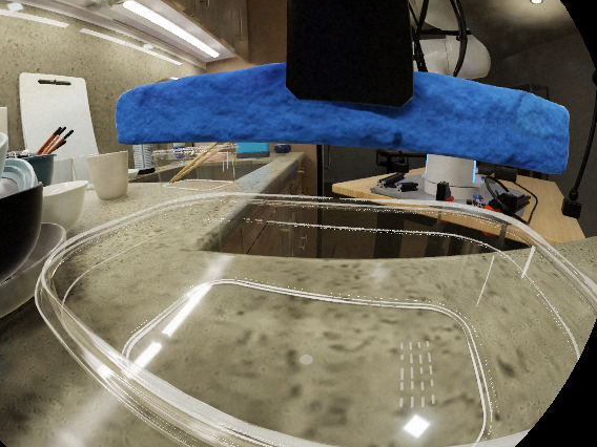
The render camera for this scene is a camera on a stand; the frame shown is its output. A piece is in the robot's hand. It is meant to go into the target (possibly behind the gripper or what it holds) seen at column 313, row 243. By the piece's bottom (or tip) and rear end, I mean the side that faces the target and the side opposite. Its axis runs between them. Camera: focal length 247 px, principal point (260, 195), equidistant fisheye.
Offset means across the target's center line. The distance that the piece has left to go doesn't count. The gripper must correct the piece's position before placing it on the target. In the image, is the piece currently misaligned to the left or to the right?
To the right

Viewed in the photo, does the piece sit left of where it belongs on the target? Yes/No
No

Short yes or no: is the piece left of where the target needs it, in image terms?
No

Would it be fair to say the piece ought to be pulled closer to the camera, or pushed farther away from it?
pulled

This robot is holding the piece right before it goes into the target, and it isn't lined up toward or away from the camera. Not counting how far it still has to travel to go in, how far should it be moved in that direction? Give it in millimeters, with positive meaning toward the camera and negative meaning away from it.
+5 mm

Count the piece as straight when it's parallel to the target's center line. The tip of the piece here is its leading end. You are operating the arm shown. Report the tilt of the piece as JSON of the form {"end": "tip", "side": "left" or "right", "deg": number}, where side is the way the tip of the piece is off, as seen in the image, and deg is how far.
{"end": "tip", "side": "left", "deg": 4}

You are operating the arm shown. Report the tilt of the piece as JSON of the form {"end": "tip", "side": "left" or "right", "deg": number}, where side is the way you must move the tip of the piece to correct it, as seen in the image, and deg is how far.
{"end": "tip", "side": "right", "deg": 4}
